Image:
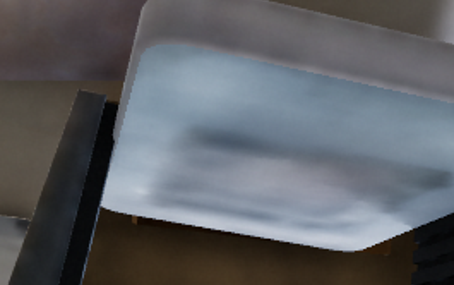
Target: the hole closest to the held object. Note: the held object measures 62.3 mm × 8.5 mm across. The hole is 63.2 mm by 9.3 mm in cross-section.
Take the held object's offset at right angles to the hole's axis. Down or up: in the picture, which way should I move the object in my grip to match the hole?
down
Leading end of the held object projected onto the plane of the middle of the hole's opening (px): [229, 216]
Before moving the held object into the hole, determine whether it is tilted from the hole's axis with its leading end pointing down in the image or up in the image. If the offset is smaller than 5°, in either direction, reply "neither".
Down
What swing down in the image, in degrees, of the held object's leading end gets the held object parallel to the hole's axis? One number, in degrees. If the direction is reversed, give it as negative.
-7
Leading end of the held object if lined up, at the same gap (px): [267, 218]
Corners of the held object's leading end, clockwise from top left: [111, 176], [348, 219], [346, 252], [104, 210]
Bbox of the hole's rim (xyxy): [130, 184, 392, 255]
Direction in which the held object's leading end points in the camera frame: [-0.24, 0.36, 0.90]
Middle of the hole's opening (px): [264, 220]
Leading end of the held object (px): [231, 215]
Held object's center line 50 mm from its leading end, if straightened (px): [260, 190]
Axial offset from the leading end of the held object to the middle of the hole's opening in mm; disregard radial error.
Unclear when looking along the axis: probably 0 to 16 mm. A look from the side would settle it.
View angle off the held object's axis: 17°
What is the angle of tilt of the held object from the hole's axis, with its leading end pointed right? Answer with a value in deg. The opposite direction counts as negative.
-7
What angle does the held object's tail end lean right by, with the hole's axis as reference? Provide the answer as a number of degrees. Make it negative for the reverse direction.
+7
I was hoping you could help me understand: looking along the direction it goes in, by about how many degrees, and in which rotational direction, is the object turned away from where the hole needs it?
2° clockwise
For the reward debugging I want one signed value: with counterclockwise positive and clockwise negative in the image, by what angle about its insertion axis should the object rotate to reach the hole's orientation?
2°
